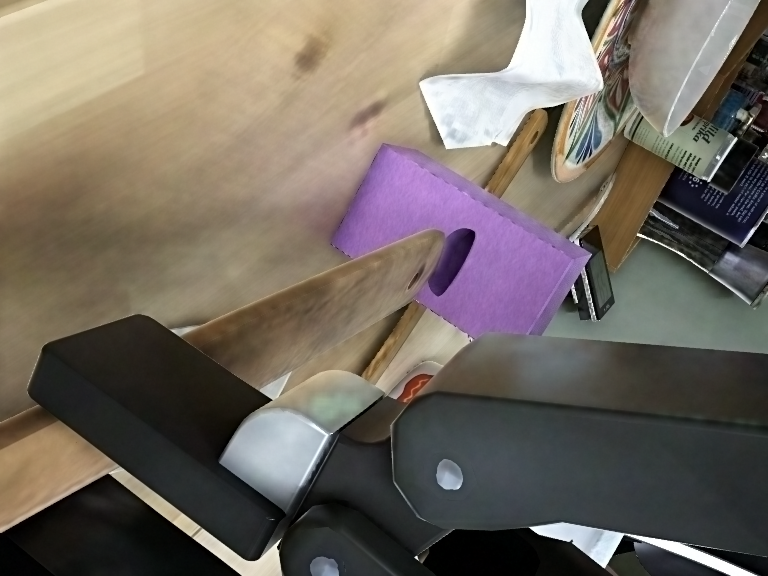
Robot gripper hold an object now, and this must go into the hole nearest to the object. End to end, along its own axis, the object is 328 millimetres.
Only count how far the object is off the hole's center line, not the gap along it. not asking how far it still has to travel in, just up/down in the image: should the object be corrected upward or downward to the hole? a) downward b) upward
a
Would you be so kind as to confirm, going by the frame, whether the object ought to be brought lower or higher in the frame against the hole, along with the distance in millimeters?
Lower, 1 mm
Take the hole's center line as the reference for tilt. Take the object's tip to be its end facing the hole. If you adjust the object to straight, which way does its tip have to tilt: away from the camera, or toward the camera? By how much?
Toward the camera, 2 degrees
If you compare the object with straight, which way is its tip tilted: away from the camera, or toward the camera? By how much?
Away from the camera, 2 degrees
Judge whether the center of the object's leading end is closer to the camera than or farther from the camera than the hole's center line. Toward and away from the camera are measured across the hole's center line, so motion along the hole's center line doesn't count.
closer
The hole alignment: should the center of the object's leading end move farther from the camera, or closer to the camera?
farther
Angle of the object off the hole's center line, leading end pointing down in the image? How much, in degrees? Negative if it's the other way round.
-5
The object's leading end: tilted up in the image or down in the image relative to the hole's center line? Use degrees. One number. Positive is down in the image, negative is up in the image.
-5
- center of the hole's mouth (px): [448, 259]
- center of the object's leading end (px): [422, 260]
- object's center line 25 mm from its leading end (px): [397, 272]
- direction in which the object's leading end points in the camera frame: [0.34, -0.17, 0.92]
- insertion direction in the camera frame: [0.39, -0.08, 0.92]
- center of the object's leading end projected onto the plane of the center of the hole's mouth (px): [466, 254]
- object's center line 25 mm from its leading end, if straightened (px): [393, 265]
